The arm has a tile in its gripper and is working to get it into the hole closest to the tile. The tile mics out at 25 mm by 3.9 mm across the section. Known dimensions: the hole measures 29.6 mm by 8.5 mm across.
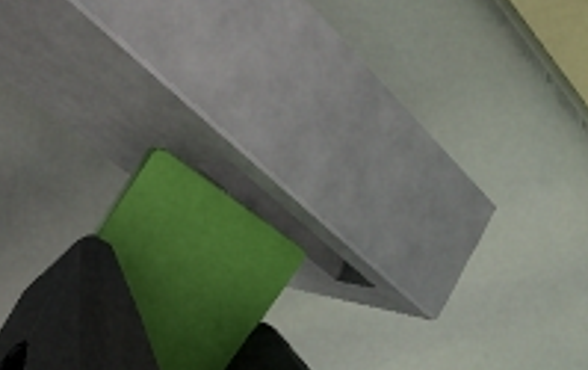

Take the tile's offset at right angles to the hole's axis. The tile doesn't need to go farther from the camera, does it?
Yes, it does.
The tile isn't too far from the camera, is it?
No, it isn't.
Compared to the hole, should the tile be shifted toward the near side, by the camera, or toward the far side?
Toward the far side, 4.8 mm.
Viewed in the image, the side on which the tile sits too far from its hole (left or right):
Left
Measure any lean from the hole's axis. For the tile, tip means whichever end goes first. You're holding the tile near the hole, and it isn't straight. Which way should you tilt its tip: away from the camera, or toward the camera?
away
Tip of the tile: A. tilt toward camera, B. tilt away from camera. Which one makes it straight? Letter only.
B
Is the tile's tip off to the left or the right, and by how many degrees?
The right, 3.9°
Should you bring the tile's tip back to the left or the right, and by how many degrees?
The left, 3.9°
